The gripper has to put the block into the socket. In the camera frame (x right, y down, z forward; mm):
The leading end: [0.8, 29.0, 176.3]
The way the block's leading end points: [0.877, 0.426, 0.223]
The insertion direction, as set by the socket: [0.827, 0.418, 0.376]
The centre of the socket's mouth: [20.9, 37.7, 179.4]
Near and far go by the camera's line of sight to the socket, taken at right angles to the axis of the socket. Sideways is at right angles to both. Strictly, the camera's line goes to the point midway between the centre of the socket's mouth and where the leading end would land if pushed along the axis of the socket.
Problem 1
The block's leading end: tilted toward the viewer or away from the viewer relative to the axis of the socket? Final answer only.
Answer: toward
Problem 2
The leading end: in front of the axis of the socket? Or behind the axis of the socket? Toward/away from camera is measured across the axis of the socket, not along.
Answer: behind
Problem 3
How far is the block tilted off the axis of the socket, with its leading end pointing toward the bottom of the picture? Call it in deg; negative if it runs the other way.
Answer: 1
